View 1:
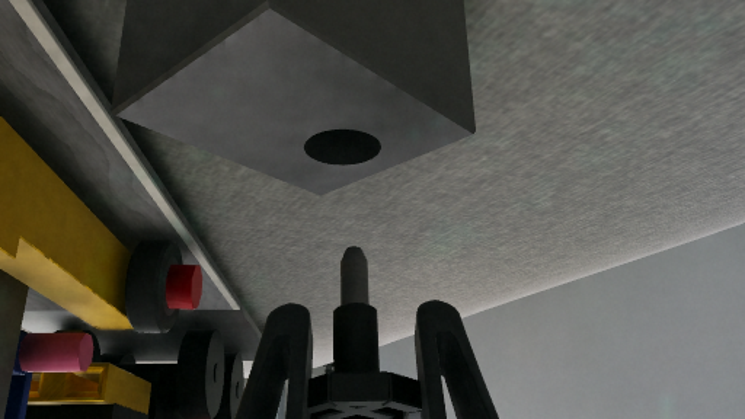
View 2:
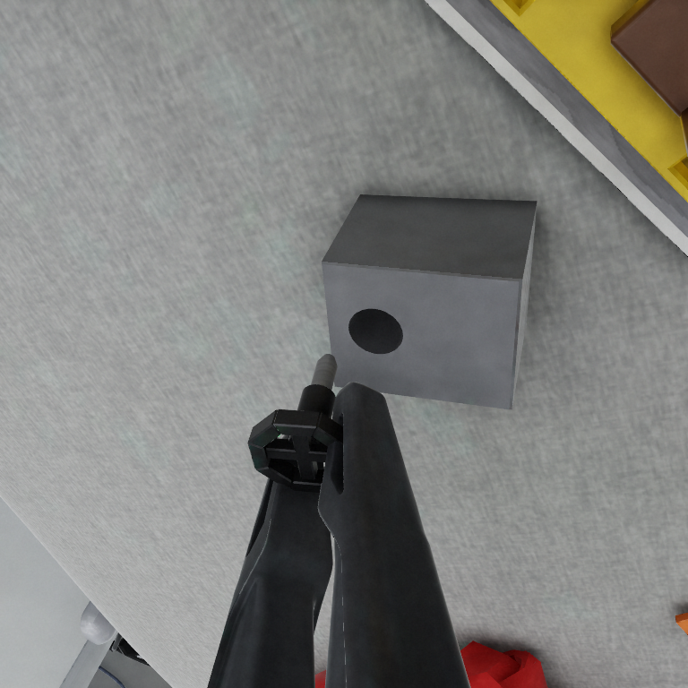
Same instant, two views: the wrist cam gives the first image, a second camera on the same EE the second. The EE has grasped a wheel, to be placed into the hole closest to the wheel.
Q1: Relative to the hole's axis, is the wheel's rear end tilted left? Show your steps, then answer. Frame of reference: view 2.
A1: Leading end at (329, 357)
20 mm back along its center line: (310, 429)
If it were straight, that would be at (299, 420)
The difference has a component of 13.6 px right
At about 5.16 px/mm, that's 13.6 / 5.16 = 2.6 mm
Its rear end leans asin(2.6 / 20) = 7° that way, so its leading end points left
Final answer: no

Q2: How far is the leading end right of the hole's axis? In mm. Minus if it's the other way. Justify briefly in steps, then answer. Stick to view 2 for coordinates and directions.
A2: Leading end at (329, 357), hole at (375, 331)
Gap along the axis ≈ 15.3 mm
Pushed straight in, it lands at (348, 316)
Its miss has a component of 31.0 px left
Scale that way ≈ 4.38 px/mm
Offset = 31.0 / 4.38 = 7.1 mm
Final answer: -7.1

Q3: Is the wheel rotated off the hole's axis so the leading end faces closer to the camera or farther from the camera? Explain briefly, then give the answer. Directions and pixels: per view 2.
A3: Leading end at (329, 357)
20 mm back along its center line: (310, 429)
If it were straight, that would be at (299, 420)
The difference has a component of 4.0 px farther from the camera
At about 3.48 px/mm, that's 4.0 / 3.48 = 1.1 mm
Its rear end leans asin(1.1 / 20) = 3° that way, so its leading end points closer to the camera
Final answer: closer

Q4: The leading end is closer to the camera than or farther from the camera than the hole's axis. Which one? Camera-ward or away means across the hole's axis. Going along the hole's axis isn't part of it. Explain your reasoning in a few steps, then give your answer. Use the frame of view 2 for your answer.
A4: View 2: leading end at (329, 357), hole at (375, 331)
View 1: leading end at (353, 248), hole at (342, 148)
Let g be the gap along the axis, d the offset away from view 2's camera, and s the offset to the right in view 2
s ≈ -7.1 mm
In view 2 it looks 8.8 mm out along the axis: 0.63 g + 0.77 d + 0.02 s = 8.8
In view 1 it looks 16.8 mm out along the axis: 0.89 g - 0.17 d - 0.43 s = 16.8
Solving: g = 15.3 mm, d = -0.9 mm
Final answer: closer
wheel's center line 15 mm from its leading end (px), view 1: (355, 334)
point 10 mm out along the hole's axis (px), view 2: (364, 358)
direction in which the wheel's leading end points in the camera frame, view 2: [0.17, -0.68, 0.71]
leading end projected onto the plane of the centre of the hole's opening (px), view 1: (352, 166)
